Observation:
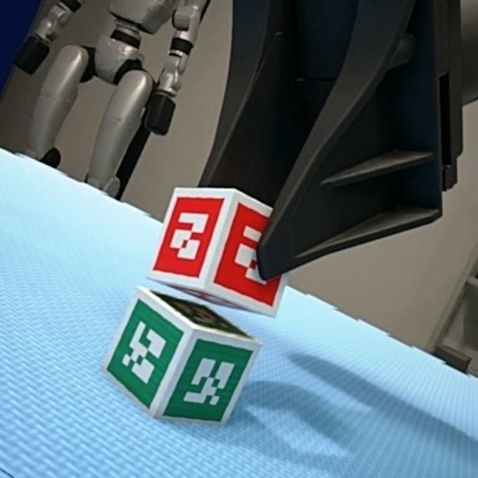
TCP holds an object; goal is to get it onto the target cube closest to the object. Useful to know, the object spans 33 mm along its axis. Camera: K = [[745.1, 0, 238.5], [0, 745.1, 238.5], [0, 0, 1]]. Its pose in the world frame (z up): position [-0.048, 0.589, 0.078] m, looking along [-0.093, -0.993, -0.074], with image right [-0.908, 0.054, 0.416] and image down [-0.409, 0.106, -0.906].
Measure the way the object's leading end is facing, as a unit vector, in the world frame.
[-0.10, 0.25, -0.96]

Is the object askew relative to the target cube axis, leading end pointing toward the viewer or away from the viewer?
toward

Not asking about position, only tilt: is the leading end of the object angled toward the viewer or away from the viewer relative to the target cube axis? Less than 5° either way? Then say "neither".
toward

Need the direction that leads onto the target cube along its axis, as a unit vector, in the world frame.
[0.00, 0.00, -1.00]

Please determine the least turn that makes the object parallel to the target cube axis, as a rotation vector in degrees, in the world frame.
[-14, -6, 0]

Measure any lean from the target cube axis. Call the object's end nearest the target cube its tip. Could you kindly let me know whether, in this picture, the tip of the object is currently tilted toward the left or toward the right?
The tip is tilted toward the right.

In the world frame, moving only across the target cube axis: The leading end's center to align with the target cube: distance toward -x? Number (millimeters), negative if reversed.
-0.5

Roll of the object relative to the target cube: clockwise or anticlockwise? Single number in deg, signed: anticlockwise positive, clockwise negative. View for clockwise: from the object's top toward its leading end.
-7

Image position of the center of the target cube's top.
(200, 314)

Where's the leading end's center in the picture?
(209, 298)

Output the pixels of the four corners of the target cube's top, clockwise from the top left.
(136, 285), (205, 303), (264, 343), (194, 327)

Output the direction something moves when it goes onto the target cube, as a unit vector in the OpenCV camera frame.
[-0.42, 0.91, 0.07]

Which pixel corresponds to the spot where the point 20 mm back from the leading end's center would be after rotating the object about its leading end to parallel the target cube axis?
(234, 243)

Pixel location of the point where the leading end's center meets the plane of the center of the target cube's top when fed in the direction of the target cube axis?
(201, 314)
